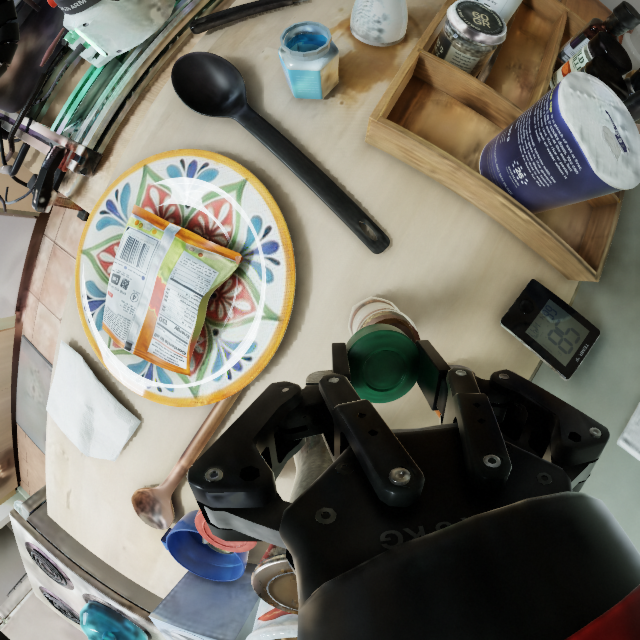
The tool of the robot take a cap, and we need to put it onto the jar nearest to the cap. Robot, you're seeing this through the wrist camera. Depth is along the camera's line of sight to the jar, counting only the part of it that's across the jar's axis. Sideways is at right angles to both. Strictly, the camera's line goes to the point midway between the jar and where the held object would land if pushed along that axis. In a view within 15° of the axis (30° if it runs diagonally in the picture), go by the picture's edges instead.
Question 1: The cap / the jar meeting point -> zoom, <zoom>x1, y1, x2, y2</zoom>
<zoom>290, 310, 440, 460</zoom>
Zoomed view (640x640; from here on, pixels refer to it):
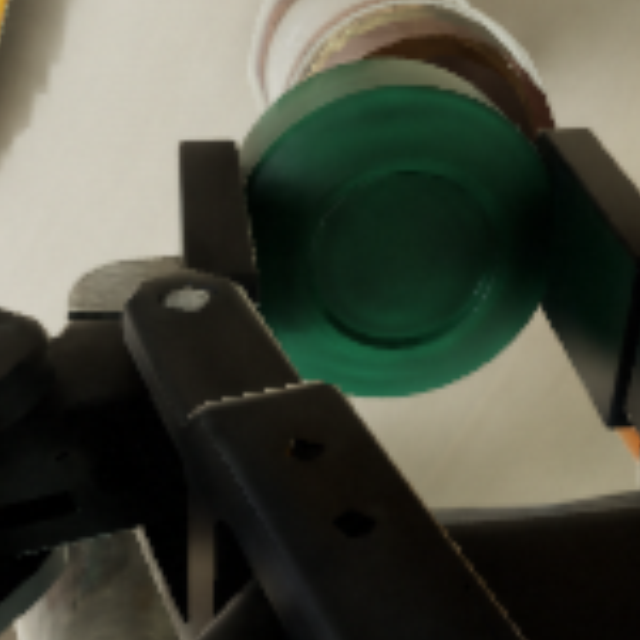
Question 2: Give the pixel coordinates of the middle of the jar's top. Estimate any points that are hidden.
[433, 164]
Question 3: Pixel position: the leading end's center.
[377, 204]
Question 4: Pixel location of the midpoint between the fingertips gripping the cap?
[381, 201]
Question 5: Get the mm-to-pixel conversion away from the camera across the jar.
7.1
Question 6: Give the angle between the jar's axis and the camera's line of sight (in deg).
16
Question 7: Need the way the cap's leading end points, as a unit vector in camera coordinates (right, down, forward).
[0.01, -0.24, 0.97]
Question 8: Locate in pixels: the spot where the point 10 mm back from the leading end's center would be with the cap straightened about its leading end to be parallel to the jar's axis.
[386, 225]
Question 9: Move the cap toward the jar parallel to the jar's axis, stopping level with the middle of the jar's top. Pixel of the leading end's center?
[373, 196]
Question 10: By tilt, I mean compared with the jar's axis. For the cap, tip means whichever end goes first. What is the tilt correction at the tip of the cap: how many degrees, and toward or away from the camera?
6° away from the camera
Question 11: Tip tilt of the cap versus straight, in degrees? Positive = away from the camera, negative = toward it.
-6°
